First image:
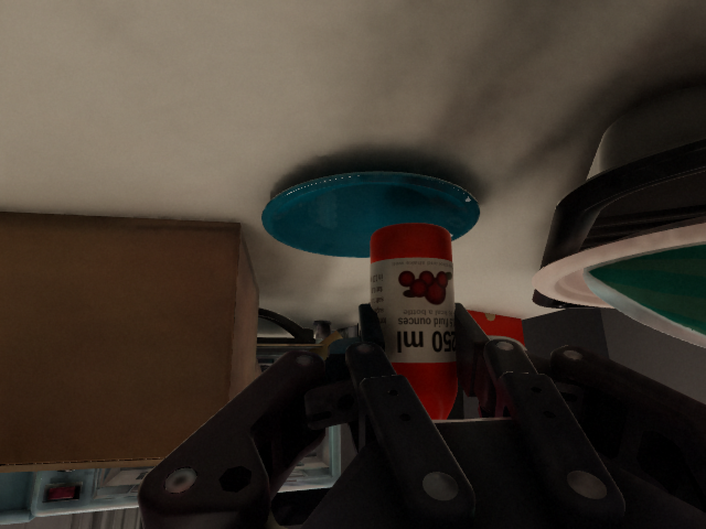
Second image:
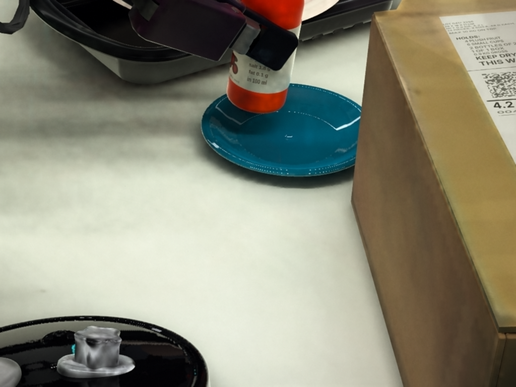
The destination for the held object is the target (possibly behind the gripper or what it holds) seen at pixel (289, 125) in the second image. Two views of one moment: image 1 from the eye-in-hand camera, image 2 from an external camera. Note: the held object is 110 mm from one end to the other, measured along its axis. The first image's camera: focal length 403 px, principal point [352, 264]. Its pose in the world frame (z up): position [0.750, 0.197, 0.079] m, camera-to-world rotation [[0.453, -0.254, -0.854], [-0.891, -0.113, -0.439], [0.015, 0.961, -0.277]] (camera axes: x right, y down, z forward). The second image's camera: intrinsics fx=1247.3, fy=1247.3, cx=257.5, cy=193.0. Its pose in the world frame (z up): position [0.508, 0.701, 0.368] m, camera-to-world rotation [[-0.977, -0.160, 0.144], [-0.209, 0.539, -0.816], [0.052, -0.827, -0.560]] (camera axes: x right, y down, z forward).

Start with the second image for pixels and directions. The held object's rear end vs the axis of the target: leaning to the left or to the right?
right
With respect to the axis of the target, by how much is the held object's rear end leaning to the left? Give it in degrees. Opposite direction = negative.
-6
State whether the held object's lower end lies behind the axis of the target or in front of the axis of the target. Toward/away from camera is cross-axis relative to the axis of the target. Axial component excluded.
behind
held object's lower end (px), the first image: [409, 231]
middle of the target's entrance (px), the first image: [369, 227]
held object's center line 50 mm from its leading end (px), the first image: [413, 352]
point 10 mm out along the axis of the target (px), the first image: [370, 248]
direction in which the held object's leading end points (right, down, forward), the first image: [0.00, -0.98, 0.18]
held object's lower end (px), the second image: [255, 100]
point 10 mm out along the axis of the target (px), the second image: [290, 109]
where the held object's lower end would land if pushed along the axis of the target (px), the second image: [254, 113]
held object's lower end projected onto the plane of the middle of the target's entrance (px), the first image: [408, 213]
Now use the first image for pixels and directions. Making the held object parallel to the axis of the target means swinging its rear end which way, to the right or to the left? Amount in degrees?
right, 1 deg
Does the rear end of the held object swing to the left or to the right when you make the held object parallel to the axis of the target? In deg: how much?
right, 1 deg
